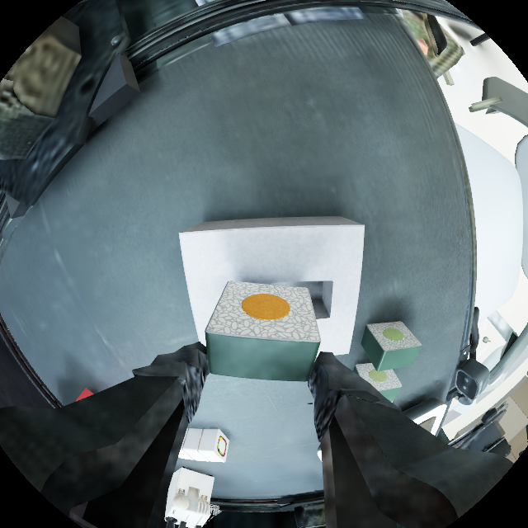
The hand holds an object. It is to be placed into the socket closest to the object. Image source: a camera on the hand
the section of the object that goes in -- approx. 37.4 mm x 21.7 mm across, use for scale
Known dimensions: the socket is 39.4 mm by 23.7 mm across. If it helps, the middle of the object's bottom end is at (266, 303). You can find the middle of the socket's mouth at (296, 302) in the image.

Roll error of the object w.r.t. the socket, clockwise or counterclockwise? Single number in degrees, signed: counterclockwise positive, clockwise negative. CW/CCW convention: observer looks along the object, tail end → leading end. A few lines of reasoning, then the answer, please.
Across its leading end, its midline runs from (227, 299) to (304, 306)
Matched to the socket, that would run from (228, 303) to (305, 301)
So it's rolled about 7° clockwise
Answer: -7

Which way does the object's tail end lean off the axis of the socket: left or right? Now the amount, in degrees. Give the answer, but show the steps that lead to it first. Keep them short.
Leading end at (266, 303)
30 mm back along its center line: (262, 346)
If it were straight, that would be at (264, 342)
The difference has a component of 2.5 px left
At about 2.78 px/mm, that's 2.5 / 2.78 = 0.9 mm
Its tail end leans asin(0.9 / 30) = 2° that way, so its leading end points right
Answer: left, 2°

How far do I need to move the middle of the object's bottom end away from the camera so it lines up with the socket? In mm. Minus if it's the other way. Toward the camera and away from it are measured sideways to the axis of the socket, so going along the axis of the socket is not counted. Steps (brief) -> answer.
Leading end at (266, 303), socket at (296, 302)
Gap along the axis ≈ 11.2 mm
Pushed straight in, it lands at (266, 292)
Its miss has a component of 12.1 px towards the camera
Scale that way ≈ 1.69 px/mm
Offset = 12.1 / 1.69 = 7.2 mm
Answer: 7.2

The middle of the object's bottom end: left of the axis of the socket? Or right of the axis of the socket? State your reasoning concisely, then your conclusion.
Leading end at (266, 303), socket at (296, 302)
Gap along the axis ≈ 11.2 mm
Pushed straight in, it lands at (266, 292)
Its miss has a component of 28.4 px left
Scale that way ≈ 1.9 px/mm
Offset = 28.4 / 1.9 = 14.9 mm
Answer: left

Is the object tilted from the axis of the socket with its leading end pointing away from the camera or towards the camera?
towards

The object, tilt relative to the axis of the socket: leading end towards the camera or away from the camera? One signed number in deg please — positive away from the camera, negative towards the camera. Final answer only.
-4

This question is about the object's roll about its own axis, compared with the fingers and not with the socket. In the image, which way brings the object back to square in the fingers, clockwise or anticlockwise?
clockwise

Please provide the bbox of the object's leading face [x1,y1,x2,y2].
[227, 279, 308, 323]

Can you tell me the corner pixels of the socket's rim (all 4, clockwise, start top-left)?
(257, 283), (333, 279), (330, 318), (260, 322)

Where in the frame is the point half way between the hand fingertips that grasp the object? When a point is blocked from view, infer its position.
(260, 356)

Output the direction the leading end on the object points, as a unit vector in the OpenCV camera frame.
[0.05, -0.37, 0.93]
